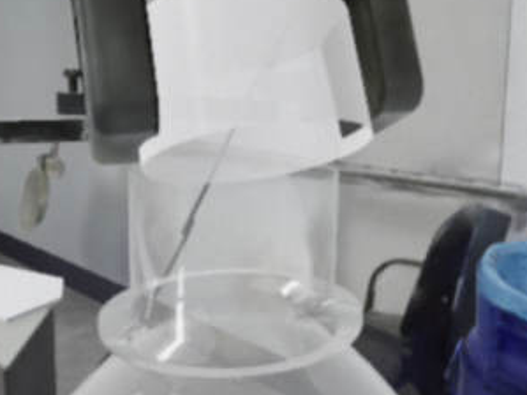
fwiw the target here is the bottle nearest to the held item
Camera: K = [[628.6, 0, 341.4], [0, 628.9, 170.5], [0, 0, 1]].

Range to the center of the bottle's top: 8.4 cm
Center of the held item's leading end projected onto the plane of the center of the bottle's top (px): (258, 295)
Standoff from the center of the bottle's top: 0.019 m
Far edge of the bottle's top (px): (237, 265)
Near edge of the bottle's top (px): (231, 358)
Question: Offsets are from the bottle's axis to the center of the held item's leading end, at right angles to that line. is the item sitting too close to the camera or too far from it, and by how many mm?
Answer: too far from the camera, 3 mm
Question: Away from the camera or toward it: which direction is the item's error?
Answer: Away from the camera.
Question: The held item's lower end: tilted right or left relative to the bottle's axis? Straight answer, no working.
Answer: Right
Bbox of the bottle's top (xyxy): [97, 265, 363, 358]
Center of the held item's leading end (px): (260, 156)
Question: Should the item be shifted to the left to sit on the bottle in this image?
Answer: Yes
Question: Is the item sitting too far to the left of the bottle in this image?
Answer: No
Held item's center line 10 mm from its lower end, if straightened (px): (261, 77)
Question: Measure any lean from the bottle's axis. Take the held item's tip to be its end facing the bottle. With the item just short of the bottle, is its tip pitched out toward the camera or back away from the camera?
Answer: Out toward the camera
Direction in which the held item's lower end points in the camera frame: [0.18, 0.97, -0.18]
